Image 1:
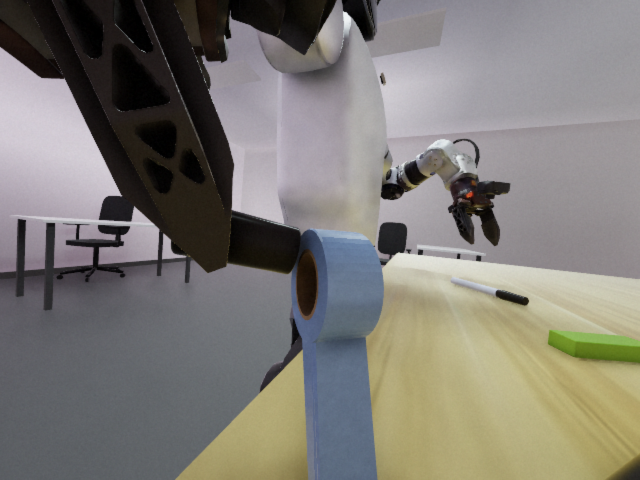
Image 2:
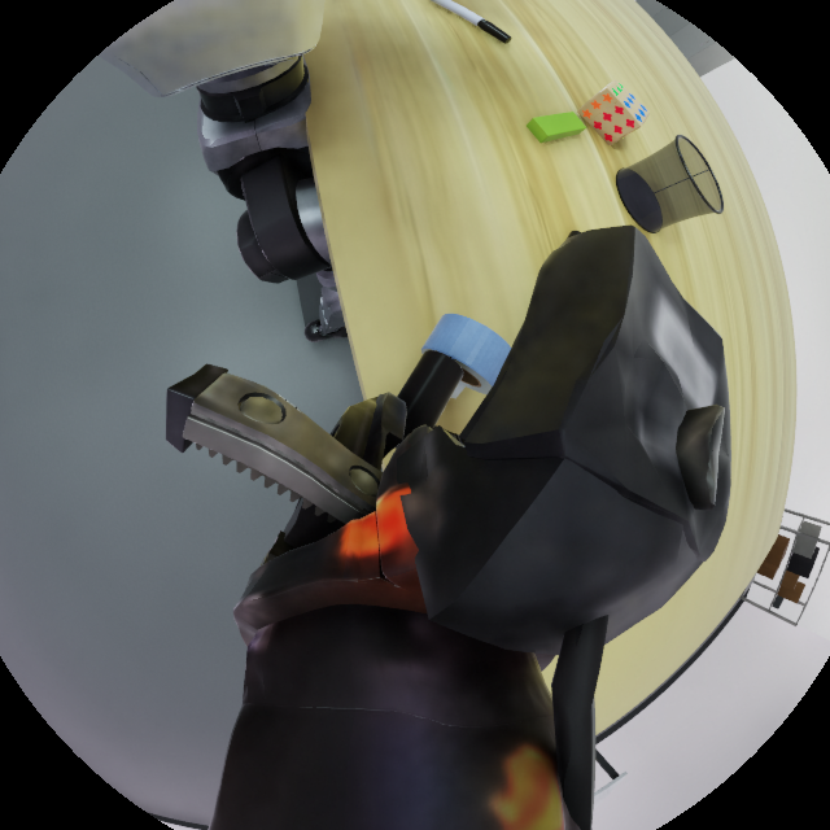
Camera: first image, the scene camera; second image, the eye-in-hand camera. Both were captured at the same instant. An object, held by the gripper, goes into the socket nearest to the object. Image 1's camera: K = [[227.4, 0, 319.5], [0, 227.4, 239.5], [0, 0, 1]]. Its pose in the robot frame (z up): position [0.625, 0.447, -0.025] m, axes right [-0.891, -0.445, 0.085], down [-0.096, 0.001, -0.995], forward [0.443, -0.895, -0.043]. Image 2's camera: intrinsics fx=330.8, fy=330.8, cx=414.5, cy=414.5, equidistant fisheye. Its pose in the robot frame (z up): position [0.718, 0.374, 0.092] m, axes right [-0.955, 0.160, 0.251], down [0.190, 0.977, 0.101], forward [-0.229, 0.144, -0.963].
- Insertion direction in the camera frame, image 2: [0.52, -0.86, 0.04]
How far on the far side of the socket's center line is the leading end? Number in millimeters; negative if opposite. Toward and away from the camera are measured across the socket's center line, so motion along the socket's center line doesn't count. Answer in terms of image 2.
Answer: -13
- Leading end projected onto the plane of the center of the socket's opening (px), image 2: [447, 358]
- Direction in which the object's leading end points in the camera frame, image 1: [0.91, 0.23, 0.35]
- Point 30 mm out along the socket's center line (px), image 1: [209, 284]
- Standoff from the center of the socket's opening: 3 mm
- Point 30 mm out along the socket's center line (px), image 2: [422, 430]
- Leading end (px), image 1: [293, 250]
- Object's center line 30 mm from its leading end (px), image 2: [406, 426]
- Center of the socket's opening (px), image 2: [457, 372]
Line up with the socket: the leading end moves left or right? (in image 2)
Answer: Right
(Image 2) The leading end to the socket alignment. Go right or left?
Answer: Right
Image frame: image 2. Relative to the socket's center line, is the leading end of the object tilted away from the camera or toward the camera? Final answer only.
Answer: Away
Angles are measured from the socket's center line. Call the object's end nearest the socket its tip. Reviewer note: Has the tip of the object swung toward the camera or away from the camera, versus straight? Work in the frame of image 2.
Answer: The tip has swung 10° away from the camera.
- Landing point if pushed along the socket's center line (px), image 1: [299, 251]
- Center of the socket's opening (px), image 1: [305, 283]
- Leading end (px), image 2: [443, 363]
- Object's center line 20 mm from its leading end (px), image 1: [238, 238]
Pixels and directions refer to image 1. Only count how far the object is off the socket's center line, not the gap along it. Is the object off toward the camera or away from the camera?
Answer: away from the camera
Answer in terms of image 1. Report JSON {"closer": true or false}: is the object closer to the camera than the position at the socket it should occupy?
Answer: {"closer": false}
